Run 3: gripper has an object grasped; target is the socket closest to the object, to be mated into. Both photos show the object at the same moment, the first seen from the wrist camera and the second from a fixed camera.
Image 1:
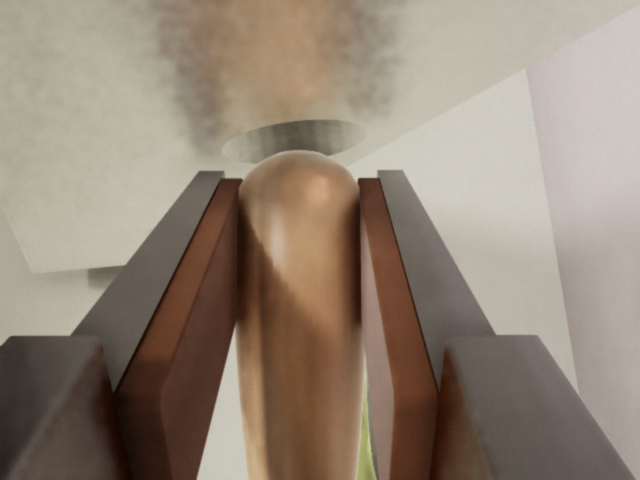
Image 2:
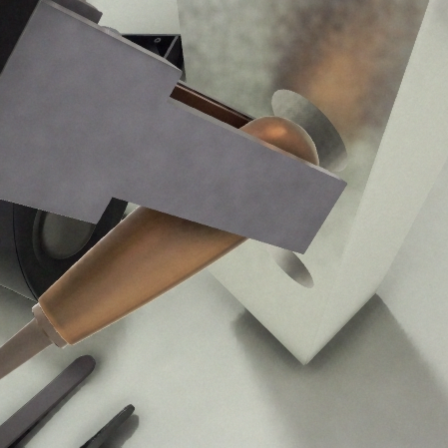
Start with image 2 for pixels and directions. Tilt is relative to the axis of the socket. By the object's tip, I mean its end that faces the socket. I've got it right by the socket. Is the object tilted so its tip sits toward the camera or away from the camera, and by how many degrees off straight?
Tip toward the camera, 6°
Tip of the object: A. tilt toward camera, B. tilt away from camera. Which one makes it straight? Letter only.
B
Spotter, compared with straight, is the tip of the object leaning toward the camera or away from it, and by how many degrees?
Toward the camera, 6°
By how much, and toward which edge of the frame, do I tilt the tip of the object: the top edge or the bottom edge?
5° toward the top edge
